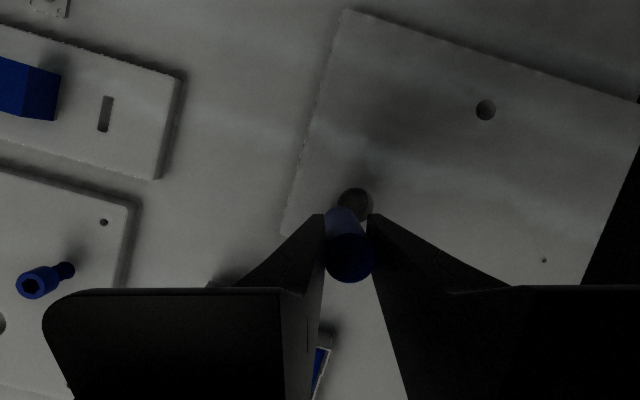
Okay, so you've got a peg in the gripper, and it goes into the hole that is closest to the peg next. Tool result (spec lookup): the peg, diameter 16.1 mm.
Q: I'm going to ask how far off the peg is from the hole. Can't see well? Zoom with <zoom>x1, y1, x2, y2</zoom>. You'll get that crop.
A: <zoom>270, 170, 380, 280</zoom>
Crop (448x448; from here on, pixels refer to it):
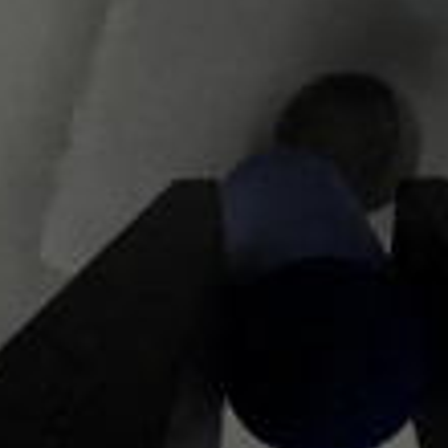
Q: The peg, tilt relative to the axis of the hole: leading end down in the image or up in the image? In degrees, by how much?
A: 0°
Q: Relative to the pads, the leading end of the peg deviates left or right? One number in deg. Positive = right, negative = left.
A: 1
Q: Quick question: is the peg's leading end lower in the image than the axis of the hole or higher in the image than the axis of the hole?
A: Lower
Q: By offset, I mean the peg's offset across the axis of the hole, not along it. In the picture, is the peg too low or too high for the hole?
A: It's too low in the picture.
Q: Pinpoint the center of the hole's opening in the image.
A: (348, 145)
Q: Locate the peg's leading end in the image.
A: (283, 216)
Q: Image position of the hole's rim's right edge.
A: (422, 144)
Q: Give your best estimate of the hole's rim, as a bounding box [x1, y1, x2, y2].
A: [276, 73, 421, 216]
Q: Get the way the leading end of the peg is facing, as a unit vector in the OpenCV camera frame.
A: [0.00, -0.15, 0.99]
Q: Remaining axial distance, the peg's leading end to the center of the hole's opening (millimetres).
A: Can't tell exactly when looking along the axis: about 0 to 13 mm. A look from the side would settle it.
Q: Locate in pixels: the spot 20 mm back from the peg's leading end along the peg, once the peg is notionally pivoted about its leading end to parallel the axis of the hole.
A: (299, 260)
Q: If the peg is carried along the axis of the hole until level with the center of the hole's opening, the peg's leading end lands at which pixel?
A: (280, 210)
